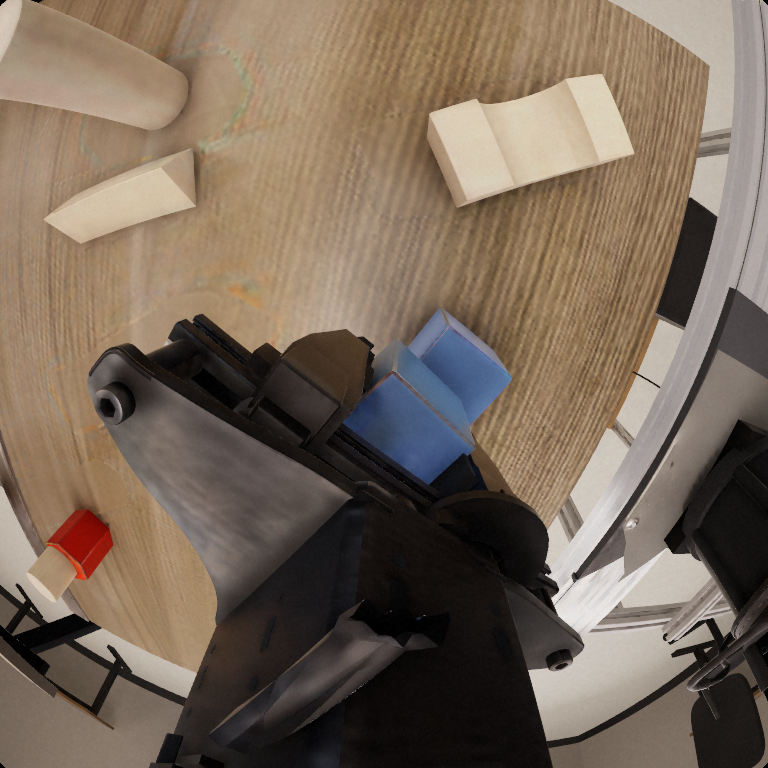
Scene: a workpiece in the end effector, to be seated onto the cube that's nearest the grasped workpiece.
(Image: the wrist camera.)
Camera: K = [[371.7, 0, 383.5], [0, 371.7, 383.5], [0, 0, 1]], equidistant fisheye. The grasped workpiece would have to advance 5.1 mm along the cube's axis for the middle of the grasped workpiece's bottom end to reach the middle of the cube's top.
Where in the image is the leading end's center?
(395, 400)
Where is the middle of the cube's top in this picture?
(452, 387)
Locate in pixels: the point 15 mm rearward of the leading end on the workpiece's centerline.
(394, 421)
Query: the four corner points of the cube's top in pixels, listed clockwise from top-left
(448, 323), (516, 379), (455, 443), (387, 396)
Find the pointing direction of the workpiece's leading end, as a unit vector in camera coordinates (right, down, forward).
[0.06, -0.36, 0.93]
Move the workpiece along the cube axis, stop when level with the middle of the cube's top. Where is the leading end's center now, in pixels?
(396, 393)
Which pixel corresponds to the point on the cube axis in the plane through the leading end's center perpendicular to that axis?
(454, 394)
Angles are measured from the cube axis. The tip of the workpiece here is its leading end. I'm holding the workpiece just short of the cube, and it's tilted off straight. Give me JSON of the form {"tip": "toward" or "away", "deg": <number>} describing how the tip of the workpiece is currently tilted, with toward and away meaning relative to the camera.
{"tip": "away", "deg": 2}
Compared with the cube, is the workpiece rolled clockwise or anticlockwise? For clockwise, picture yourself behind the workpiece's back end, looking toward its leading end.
Clockwise
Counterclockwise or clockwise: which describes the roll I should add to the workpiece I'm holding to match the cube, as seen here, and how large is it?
Counterclockwise, 7°.
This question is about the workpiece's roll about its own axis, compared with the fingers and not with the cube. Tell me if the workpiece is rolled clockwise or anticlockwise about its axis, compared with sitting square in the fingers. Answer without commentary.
Clockwise
